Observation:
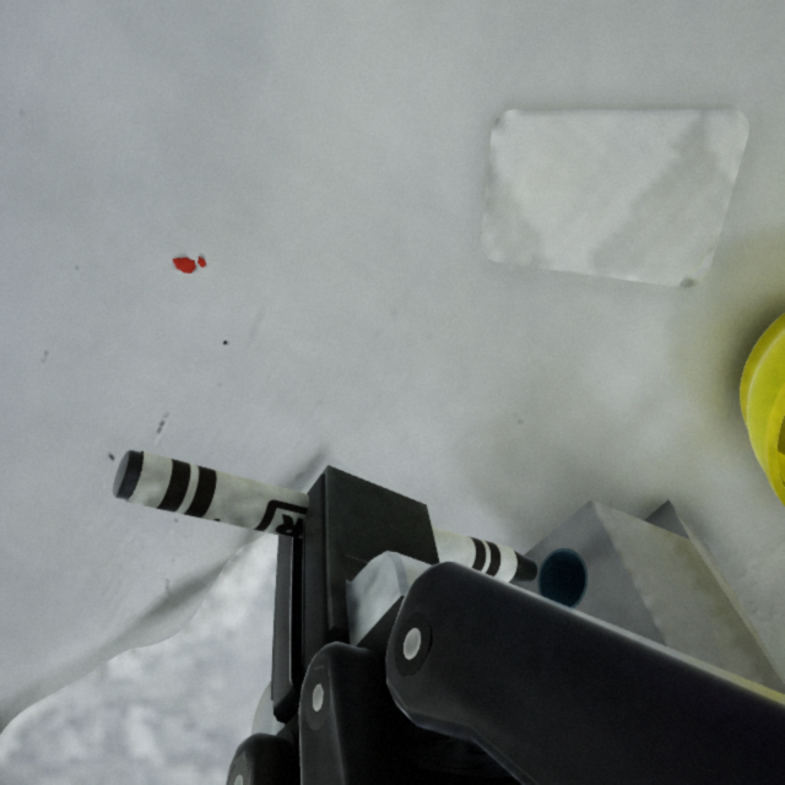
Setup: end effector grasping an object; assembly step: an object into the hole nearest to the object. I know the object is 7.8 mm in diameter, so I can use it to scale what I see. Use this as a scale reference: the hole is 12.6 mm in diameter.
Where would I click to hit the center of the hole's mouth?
(561, 579)

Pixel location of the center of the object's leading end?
(531, 571)

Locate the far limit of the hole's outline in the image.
(540, 573)

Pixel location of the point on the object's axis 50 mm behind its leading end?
(340, 525)

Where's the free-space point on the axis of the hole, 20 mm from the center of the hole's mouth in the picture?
(497, 560)

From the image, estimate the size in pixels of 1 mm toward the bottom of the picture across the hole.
4.6

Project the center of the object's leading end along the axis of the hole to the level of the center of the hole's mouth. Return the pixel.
(550, 576)

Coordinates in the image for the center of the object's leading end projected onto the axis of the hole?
(543, 574)

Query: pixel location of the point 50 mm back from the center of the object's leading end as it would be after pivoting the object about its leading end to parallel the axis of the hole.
(342, 516)

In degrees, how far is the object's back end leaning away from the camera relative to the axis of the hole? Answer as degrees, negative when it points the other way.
0

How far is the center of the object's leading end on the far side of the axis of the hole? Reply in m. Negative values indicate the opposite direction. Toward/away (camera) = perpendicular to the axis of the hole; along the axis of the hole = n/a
0.0034

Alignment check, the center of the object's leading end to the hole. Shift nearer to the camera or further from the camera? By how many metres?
nearer, 0.0034 m

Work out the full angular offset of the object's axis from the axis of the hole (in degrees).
2°
